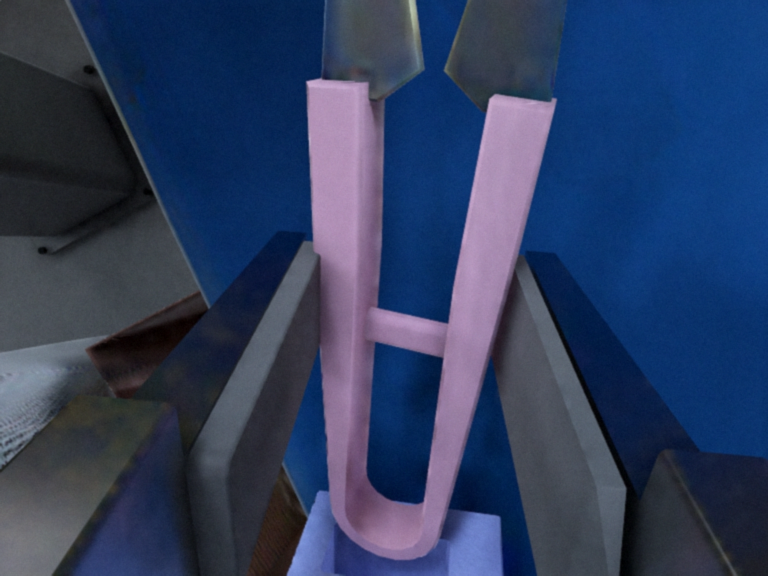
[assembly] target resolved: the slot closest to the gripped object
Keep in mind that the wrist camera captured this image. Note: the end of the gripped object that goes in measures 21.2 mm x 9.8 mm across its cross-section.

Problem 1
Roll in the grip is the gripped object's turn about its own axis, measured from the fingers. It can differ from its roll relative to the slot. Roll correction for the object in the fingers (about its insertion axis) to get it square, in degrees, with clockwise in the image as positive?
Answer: -15°
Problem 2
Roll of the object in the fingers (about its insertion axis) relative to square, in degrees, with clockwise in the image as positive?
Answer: 15°
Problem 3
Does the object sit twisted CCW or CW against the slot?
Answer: It sits twisted 9° CW.
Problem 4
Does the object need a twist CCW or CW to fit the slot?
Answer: It needs a 9° twist CCW.
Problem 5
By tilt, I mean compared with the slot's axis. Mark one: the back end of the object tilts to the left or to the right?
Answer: right
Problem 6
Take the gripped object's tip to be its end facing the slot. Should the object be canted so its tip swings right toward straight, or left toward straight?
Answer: Right
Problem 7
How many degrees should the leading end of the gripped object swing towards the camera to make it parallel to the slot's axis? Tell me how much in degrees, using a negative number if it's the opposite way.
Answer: 5
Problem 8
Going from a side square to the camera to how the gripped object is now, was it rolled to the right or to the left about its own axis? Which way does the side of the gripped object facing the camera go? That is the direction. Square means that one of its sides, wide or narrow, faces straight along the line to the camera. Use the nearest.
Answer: Left
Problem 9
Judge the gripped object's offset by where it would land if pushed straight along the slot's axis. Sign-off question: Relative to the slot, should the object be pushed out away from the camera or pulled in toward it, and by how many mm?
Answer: In toward the camera, 2.0 mm
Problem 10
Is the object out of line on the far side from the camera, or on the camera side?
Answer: On the far side from the camera, 2.0 mm.
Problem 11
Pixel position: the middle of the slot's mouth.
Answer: [387, 555]
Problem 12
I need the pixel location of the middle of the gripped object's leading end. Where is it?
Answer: [387, 534]
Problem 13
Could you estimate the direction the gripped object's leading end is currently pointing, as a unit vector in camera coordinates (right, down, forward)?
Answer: [-0.06, 0.88, 0.46]
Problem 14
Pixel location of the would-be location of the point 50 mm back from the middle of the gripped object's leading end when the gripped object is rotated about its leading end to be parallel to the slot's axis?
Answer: [399, 279]
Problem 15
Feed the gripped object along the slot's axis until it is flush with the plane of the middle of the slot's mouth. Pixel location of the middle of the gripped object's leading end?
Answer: [387, 546]
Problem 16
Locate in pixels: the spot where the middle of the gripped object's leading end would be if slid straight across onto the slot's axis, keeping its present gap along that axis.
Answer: [387, 543]
